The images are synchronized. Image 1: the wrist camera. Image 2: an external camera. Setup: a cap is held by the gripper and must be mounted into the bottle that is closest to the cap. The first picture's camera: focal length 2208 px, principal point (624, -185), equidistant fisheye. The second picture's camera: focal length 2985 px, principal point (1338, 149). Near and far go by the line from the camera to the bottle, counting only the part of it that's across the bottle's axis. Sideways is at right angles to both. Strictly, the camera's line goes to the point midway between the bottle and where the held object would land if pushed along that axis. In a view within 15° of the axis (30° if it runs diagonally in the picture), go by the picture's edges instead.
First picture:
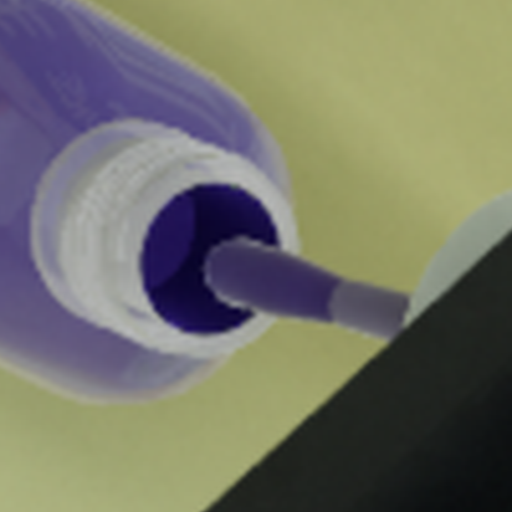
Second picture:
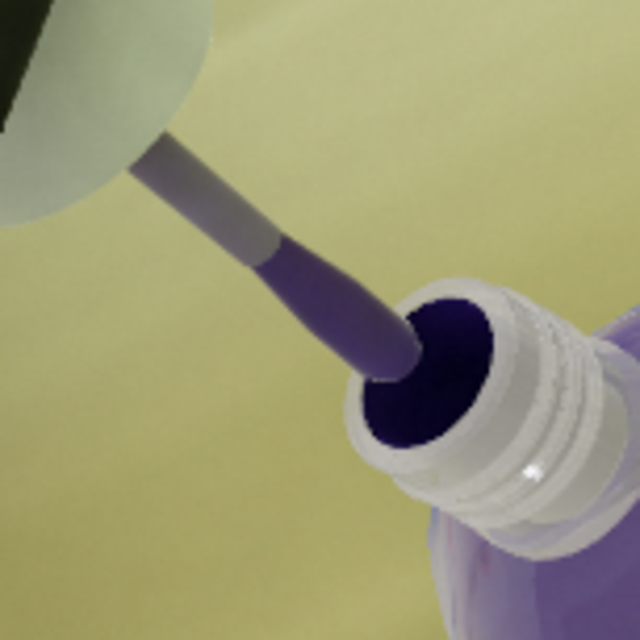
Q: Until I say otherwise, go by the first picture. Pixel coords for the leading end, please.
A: (224, 267)
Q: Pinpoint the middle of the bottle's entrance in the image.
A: (212, 259)
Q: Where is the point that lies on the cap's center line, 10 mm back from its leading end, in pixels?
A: (323, 296)
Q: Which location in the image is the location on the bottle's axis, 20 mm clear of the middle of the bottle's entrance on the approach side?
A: (375, 328)
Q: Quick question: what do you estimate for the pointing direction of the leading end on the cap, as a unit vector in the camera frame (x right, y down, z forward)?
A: [-0.68, 0.00, 0.73]
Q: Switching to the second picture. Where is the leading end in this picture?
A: (398, 360)
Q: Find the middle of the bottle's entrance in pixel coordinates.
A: (425, 371)
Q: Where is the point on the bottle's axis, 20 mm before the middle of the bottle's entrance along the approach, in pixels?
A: (167, 225)
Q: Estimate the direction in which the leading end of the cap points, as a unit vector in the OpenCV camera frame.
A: [0.34, 0.55, 0.76]
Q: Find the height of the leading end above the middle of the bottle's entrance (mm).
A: 2.1
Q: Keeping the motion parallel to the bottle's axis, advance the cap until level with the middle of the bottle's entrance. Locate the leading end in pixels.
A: (424, 374)
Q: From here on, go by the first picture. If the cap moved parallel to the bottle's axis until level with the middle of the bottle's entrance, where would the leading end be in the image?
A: (209, 261)
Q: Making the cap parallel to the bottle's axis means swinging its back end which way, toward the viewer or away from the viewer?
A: Toward
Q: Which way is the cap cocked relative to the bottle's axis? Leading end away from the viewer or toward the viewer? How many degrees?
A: 7° toward
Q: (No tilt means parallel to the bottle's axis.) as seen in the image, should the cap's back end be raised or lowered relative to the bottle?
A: it should be lowered.
